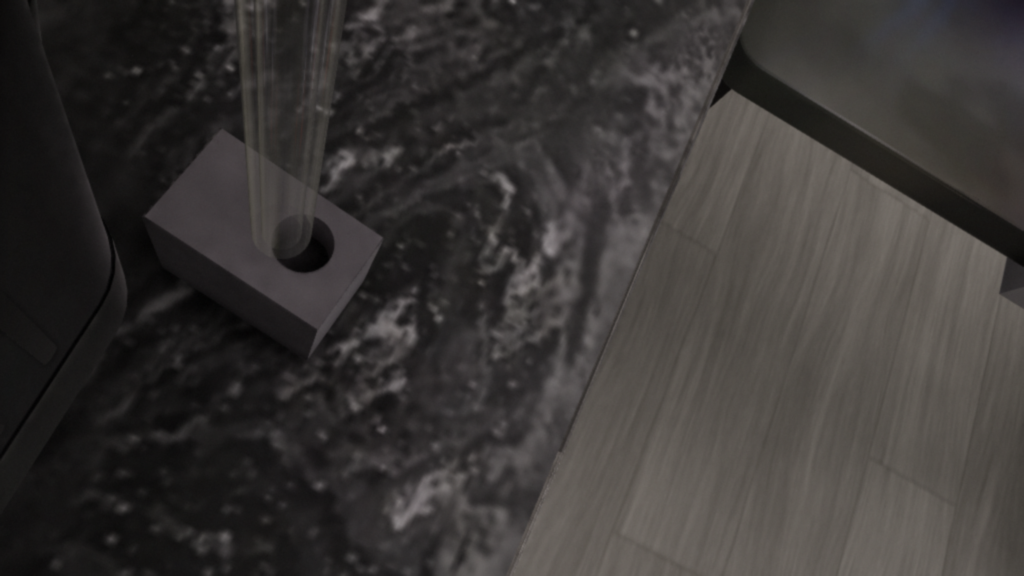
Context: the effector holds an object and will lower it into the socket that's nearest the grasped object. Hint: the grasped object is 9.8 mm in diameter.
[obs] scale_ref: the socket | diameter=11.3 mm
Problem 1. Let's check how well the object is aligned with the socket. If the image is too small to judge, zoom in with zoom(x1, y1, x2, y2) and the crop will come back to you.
zoom(190, 100, 400, 310)
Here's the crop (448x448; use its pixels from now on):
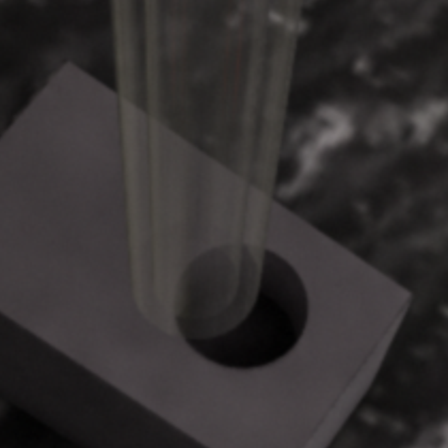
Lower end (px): (195, 280)
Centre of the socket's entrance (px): (241, 305)
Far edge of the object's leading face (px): (203, 222)
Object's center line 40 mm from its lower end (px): (204, 55)
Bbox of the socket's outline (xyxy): [173, 243, 308, 368]
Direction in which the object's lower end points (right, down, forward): [-0.29, 0.26, 0.92]
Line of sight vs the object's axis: 19°
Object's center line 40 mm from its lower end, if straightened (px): (214, 59)
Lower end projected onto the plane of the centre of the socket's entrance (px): (192, 318)

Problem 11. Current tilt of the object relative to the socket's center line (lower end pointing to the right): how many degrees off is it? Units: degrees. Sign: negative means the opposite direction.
1

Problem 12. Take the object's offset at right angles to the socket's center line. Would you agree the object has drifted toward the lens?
Yes
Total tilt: 1°
